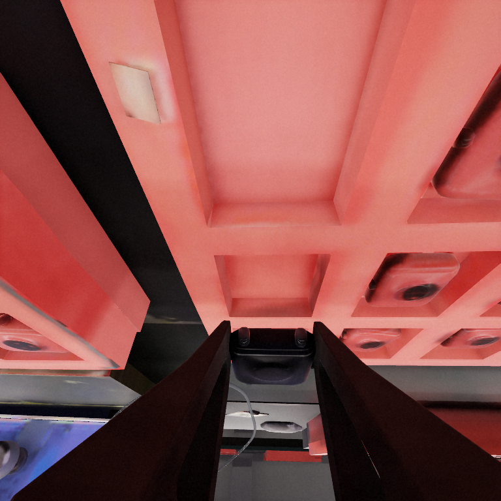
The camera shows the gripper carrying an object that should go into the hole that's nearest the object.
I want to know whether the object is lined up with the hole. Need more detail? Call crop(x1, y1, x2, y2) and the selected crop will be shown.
crop(180, 210, 370, 400)
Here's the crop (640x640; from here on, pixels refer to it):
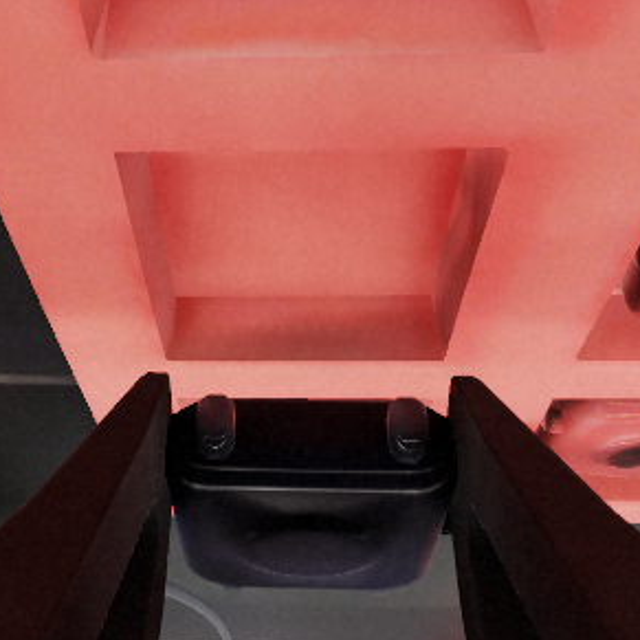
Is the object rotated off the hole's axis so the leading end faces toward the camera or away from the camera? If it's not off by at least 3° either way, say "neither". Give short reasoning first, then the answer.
If it were straight, the object would be seen about 72° from end-on
It's seen about 66° from end-on
Its back end leans 72 - 66 = 6° toward the camera, so its leading end points away from the camera
=> away
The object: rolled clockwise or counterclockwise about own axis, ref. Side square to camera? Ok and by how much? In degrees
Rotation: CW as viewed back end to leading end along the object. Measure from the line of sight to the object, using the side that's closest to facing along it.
clockwise, 1°
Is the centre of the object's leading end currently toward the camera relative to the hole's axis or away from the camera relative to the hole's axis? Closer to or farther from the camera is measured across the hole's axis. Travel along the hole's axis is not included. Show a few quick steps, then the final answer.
Leading end at (307, 471), hole at (305, 273)
Gap along the axis ≈ 27.5 mm
Pushed straight in, it lands at (302, 286)
Its miss has a component of 12.9 px away from the camera
Scale that way ≈ 3.35 px/mm
Offset = 12.9 / 3.35 = 3.9 mm
=> away
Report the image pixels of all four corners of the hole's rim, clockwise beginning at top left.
(109, 148), (512, 144), (444, 362), (164, 361)
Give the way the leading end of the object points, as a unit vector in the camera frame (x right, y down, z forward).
[0.04, -0.72, 0.70]
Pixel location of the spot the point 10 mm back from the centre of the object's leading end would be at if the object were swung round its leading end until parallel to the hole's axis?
(308, 552)
